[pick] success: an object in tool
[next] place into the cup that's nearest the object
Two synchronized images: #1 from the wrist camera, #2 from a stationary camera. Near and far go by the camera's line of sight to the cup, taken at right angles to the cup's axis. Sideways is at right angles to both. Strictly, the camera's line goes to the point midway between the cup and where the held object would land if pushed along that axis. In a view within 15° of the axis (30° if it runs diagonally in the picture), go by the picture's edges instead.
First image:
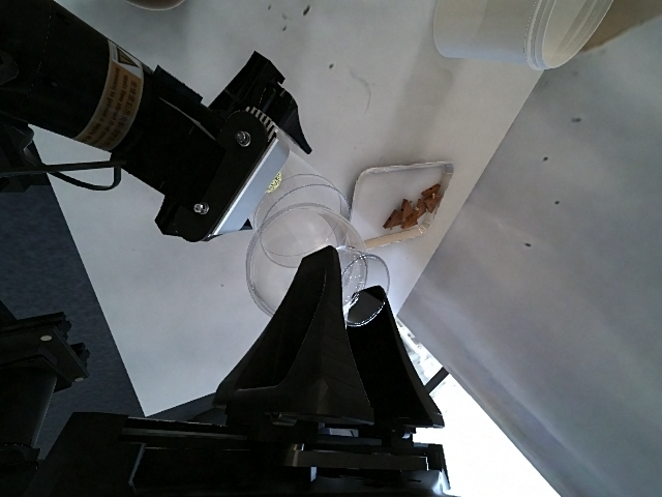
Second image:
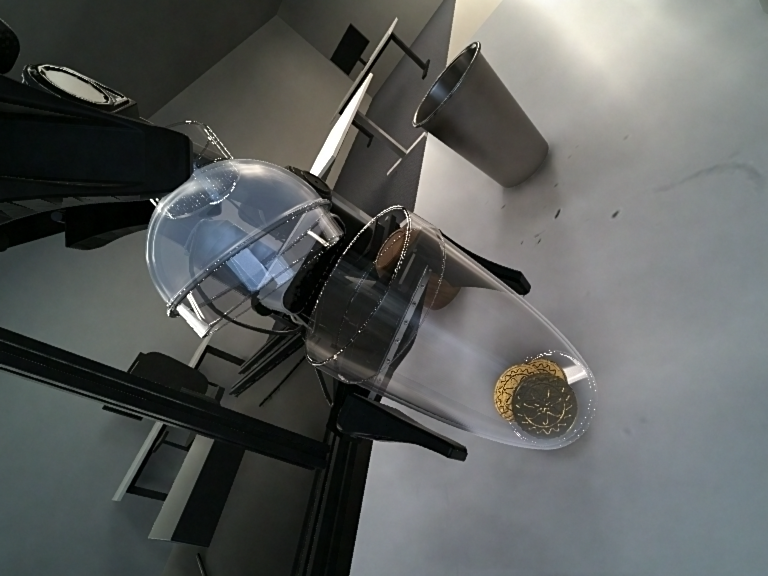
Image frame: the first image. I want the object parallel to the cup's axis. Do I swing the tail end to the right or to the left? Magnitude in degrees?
Left, 18°

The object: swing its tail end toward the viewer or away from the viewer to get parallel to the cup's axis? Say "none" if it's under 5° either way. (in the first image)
Away

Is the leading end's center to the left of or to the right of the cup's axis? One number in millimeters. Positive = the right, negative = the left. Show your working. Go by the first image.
Leading end at (297, 259), cup at (309, 230)
Gap along the axis ≈ 27.2 mm
Pushed straight in, it lands at (285, 239)
Its miss has a component of 24.6 px to the left
Scale that way ≈ 1.17 px/mm
Offset = 24.6 / 1.17 = 21.0 mm
Answer: -21.0
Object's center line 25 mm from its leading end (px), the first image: (314, 267)
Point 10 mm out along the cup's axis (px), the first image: (313, 237)
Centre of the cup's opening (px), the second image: (351, 281)
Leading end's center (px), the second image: (277, 284)
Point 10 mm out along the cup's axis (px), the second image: (334, 270)
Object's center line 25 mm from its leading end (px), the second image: (243, 241)
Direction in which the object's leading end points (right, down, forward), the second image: [0.60, 0.79, 0.14]
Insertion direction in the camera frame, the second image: [0.79, 0.48, 0.39]
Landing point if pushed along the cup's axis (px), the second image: (326, 310)
